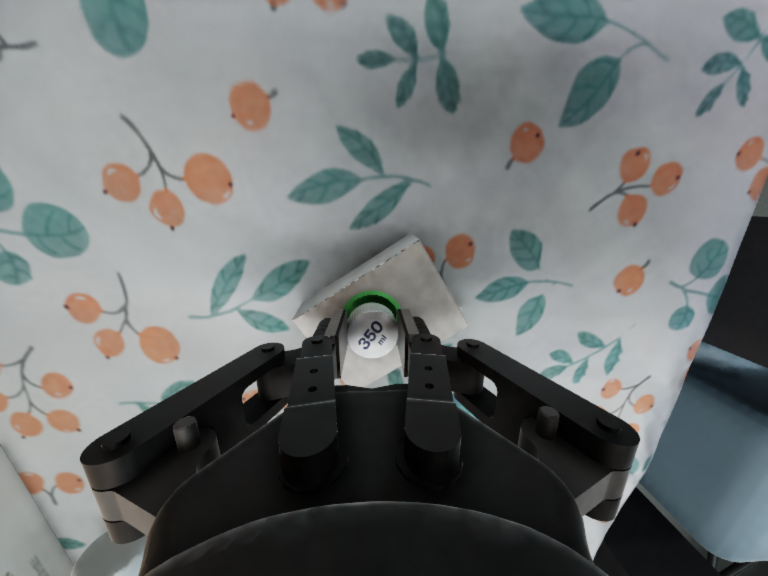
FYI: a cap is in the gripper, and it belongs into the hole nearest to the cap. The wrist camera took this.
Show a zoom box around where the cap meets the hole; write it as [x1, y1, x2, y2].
[320, 270, 420, 370]
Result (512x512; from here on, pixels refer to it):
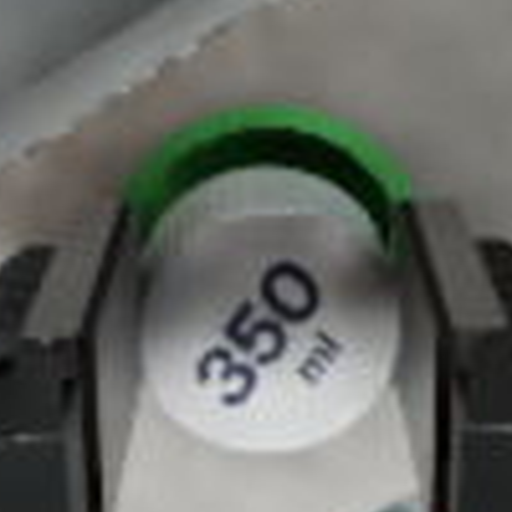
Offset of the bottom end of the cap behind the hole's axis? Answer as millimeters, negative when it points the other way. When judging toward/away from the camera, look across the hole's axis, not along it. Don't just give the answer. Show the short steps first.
Leading end at (264, 283), hole at (266, 255)
Gap along the axis ≈ 2.3 mm
Pushed straight in, it lands at (263, 275)
Its miss has a component of 19.0 px away from the viewer
Scale that way ≈ 7.58 px/mm
Offset = 19.0 / 7.58 = 2.5 mm
Answer: 2.5
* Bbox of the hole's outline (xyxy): [129, 127, 401, 376]
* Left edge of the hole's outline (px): (130, 269)
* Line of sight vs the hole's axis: 25°
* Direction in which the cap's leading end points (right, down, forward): [-0.09, -0.27, 0.96]
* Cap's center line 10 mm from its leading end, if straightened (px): (267, 322)
